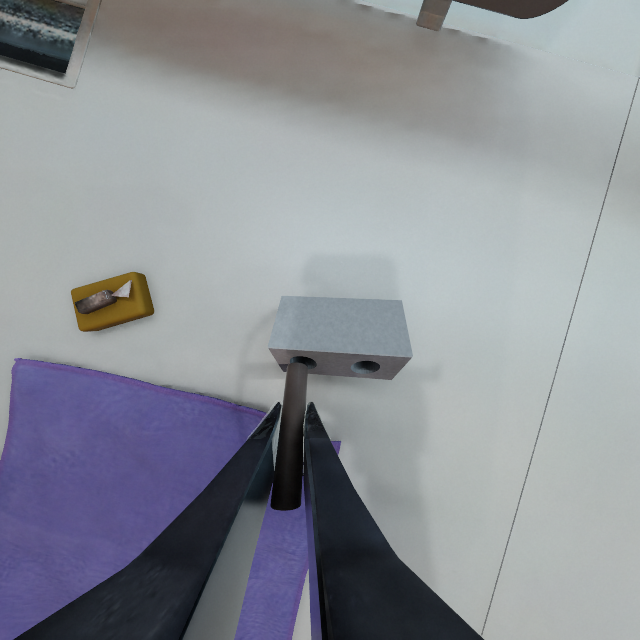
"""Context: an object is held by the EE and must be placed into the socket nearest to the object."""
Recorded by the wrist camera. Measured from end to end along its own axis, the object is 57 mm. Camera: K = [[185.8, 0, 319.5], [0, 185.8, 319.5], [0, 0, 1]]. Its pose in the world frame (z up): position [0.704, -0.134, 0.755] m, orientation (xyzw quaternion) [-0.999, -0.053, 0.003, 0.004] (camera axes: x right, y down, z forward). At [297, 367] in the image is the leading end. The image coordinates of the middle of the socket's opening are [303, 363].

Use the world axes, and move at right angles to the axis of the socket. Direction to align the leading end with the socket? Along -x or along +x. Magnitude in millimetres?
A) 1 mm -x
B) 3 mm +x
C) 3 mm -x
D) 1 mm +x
B
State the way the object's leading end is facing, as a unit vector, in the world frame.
[-0.08, 0.81, -0.58]
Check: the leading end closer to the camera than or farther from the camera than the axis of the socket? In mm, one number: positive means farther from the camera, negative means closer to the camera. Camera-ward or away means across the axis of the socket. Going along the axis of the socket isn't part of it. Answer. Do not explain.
6
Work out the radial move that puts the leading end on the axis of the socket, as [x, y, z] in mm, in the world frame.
[3.3, 3.2, 4.8]
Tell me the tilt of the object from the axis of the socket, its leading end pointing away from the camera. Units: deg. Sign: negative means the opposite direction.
3
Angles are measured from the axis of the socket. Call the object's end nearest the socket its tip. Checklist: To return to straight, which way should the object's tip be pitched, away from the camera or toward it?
The tip should be pitched 3° toward the camera.
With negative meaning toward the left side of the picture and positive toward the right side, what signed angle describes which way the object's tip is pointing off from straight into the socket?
-4°
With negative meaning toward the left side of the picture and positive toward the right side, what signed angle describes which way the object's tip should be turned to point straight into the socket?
+4°
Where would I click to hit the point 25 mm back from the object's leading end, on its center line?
[293, 415]
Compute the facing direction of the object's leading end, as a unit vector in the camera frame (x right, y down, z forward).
[0.01, -0.81, 0.59]
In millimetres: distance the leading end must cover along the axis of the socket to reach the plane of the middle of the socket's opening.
1 mm
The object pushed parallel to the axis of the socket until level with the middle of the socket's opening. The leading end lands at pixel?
[297, 366]
